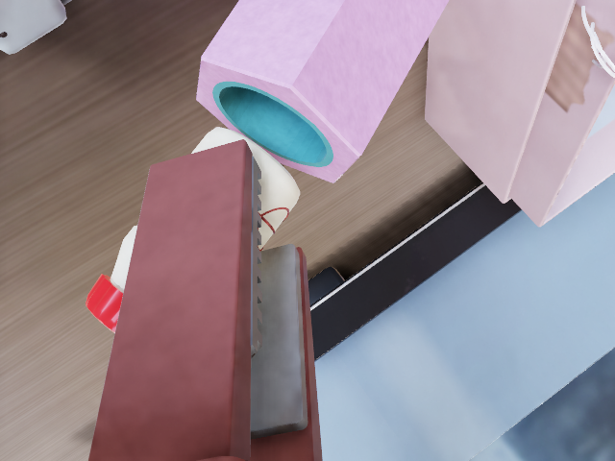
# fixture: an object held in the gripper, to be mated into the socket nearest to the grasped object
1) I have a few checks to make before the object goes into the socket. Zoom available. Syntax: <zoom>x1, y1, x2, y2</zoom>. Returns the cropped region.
<zoom>180, 40, 400, 260</zoom>
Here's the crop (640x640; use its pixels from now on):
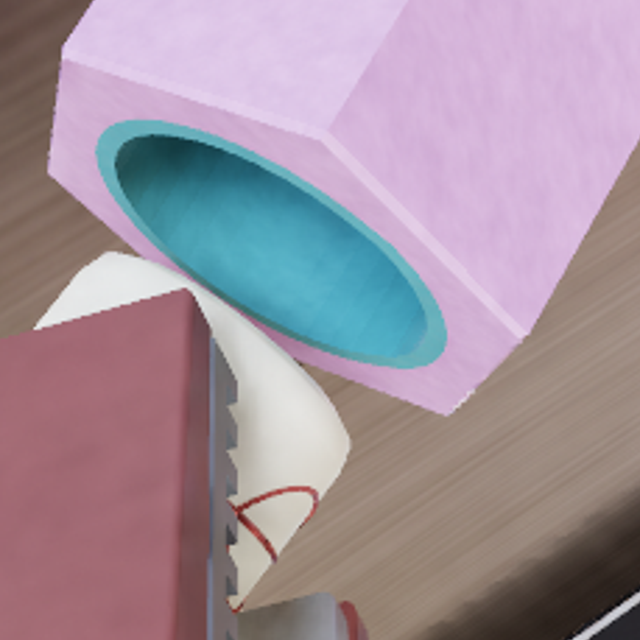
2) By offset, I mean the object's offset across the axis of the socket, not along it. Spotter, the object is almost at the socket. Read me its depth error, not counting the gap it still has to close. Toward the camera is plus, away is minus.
-6.3 mm
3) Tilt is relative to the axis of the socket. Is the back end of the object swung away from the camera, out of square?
Yes
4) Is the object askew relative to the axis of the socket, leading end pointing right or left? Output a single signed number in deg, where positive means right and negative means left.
+6
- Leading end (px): (234, 343)
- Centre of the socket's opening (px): (269, 251)
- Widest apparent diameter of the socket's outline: 360 px
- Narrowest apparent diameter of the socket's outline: 128 px
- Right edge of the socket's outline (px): (420, 346)
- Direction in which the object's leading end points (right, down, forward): [0.60, -0.79, 0.15]
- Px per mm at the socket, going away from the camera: 5.3
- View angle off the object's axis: 79°
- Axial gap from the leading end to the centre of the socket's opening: 4.9 mm
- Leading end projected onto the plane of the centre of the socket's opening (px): (268, 288)
